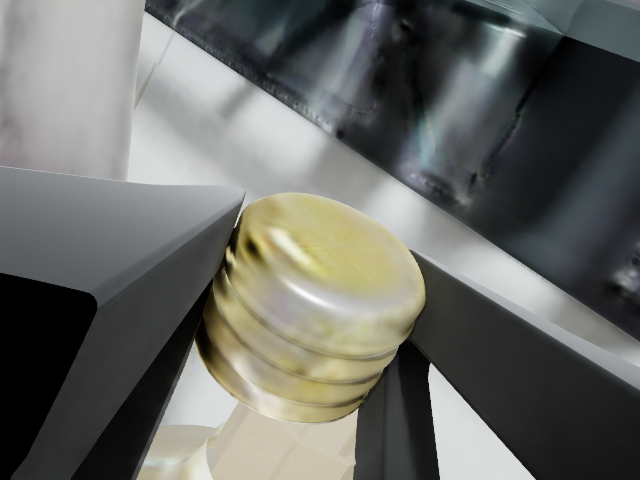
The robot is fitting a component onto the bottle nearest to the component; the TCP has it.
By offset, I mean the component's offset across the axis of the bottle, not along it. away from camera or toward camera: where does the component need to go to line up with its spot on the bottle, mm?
away from camera, 3 mm

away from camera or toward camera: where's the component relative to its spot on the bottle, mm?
toward camera, 3 mm

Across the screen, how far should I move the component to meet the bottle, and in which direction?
9 mm to the right

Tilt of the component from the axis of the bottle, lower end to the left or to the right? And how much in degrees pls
3° right

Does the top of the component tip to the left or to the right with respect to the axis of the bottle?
left

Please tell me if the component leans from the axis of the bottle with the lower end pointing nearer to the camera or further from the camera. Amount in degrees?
17° further
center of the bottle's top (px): (317, 409)
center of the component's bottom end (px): (286, 344)
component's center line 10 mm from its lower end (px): (312, 292)
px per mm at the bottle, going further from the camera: 3.3
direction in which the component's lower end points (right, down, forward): [-0.38, 0.78, 0.50]
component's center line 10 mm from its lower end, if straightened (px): (322, 286)
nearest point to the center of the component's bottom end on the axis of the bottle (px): (341, 372)
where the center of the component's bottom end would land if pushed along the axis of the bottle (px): (262, 382)
